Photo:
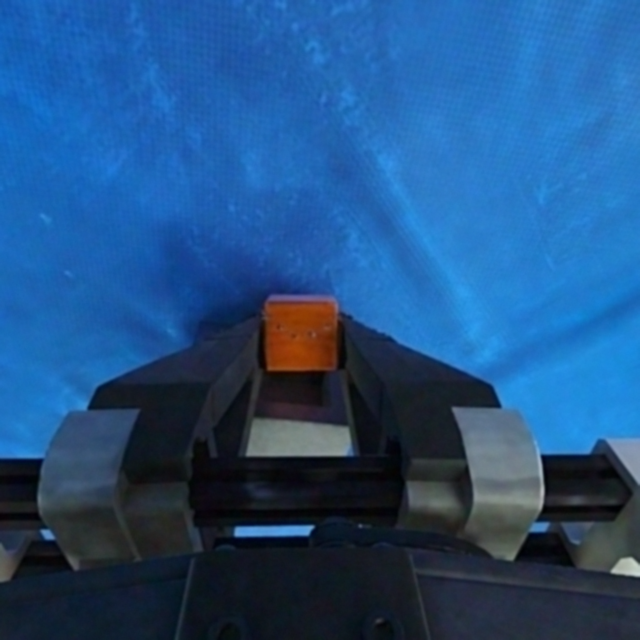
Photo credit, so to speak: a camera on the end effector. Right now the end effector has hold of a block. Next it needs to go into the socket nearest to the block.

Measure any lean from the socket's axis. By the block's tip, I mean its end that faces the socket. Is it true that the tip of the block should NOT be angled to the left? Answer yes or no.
no
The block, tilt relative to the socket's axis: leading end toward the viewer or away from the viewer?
Toward
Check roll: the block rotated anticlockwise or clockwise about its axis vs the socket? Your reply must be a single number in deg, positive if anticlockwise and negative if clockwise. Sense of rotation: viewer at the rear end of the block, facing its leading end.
-3
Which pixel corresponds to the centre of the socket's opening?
[296, 379]
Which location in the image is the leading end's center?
[301, 361]
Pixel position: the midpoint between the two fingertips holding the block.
[300, 330]
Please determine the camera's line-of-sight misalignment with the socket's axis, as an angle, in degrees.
48
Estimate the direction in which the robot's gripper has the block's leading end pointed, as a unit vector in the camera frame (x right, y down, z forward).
[-0.01, 0.99, 0.15]
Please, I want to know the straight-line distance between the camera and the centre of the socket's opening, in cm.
17.2 cm
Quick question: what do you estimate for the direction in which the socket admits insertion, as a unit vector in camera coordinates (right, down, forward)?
[-0.18, 0.81, 0.55]
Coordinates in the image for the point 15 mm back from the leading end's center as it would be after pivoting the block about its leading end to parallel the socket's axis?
[307, 330]
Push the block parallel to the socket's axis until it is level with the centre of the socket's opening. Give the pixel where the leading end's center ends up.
[297, 379]
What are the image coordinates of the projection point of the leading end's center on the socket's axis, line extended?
[300, 361]
